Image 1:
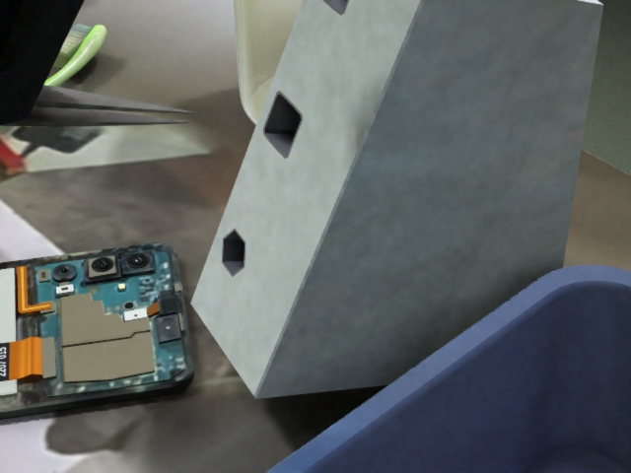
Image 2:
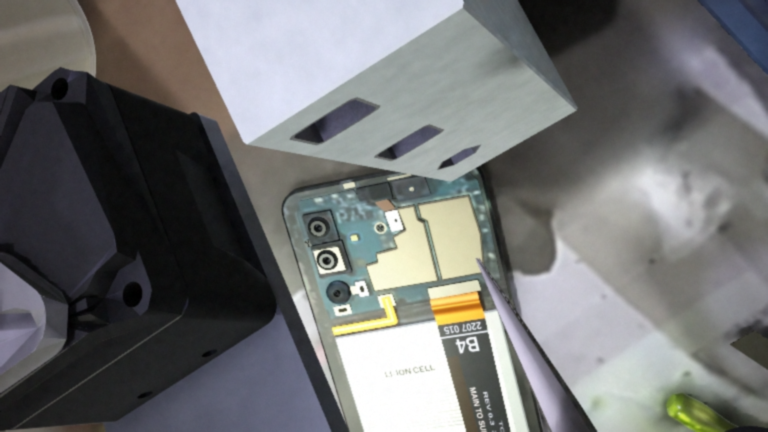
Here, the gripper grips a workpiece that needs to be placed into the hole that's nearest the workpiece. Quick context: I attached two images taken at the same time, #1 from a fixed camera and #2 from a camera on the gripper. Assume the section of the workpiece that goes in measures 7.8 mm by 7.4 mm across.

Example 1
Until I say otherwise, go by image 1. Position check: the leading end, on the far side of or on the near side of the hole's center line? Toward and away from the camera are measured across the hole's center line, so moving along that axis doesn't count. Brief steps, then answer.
Image 1: leading end at (190, 117), hole at (282, 124)
Image 2: leading end at (477, 258), hole at (409, 143)
Let g be the gap along the axis, d the offset away from image 1's camera, and s the offset downward in image 1
s ≈ -0.3 mm
In image 1 it looks 23.7 mm out along the axis: 0.82 g + 0.57 d = 23.7
In image 2 it looks 1.7 mm across the axis (right is positive): -0.74 d + 0.67 s = 1.7
Solving: g = 30.7 mm, d = -2.6 mm
Answer: Near side
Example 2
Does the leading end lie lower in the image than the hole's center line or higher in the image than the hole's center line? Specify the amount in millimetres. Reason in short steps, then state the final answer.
Leading end at (190, 117), hole at (282, 124)
Gap along the axis ≈ 30.6 mm
Pushed straight in, it lands at (287, 123)
Its miss has a component of 1.2 px toward the top of the picture
Scale that way ≈ 3.68 px/mm
Offset = 1.2 / 3.68 = 0.3 mm
Answer: Higher, 0.3 mm
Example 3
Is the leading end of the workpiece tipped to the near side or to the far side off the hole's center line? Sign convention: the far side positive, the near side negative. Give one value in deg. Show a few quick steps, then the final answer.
If it were straight, the workpiece would be seen about 60° from end-on
It's seen about 57° from end-on
Its rear end leans 60 - 57 = 3° to the near side, so its leading end points to the far side
Answer: 3
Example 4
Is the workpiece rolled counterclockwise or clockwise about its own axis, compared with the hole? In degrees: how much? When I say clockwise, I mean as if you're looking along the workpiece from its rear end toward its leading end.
Clockwise, 6 degrees
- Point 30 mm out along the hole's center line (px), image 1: (187, 118)
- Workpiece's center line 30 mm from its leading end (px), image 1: (84, 109)
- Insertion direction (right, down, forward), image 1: [0.80, -0.01, 0.60]
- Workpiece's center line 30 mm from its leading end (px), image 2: (545, 380)
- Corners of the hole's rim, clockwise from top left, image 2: (375, 155), (426, 125), (442, 131), (394, 159)
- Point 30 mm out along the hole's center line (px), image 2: (469, 259)
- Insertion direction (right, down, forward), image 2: [-0.44, -0.88, 0.17]
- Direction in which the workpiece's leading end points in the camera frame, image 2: [-0.46, -0.86, 0.21]
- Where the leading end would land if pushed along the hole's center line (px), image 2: (415, 138)
